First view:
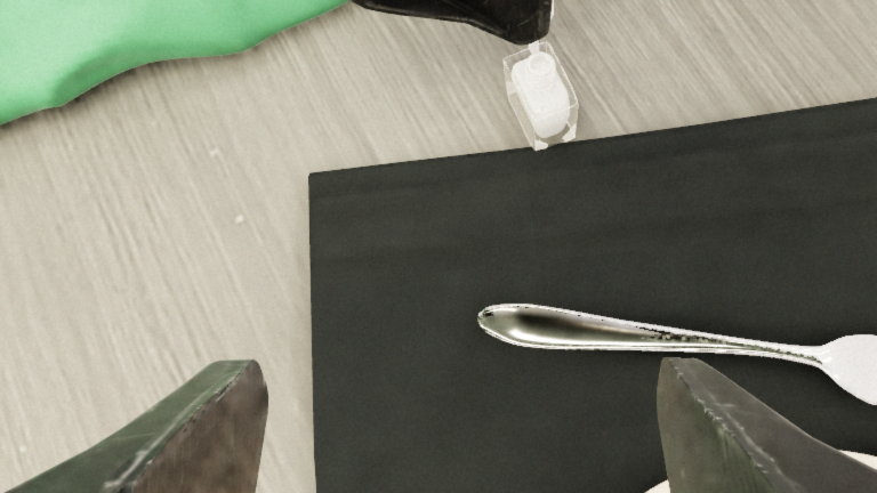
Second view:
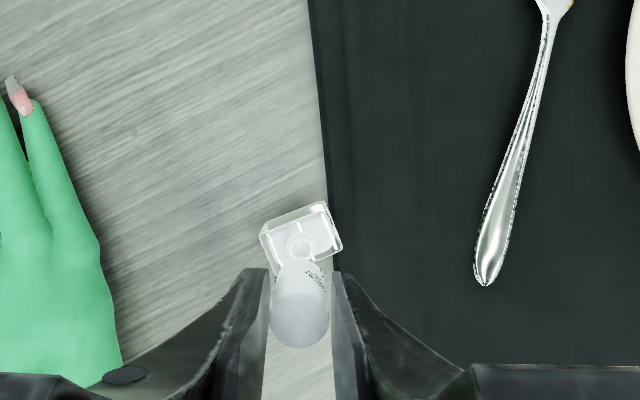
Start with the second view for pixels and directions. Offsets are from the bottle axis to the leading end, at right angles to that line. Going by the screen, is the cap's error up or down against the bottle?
The error is down on the screen.

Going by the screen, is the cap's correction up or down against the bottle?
The correction is up on the screen.

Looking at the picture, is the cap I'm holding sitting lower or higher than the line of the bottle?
lower
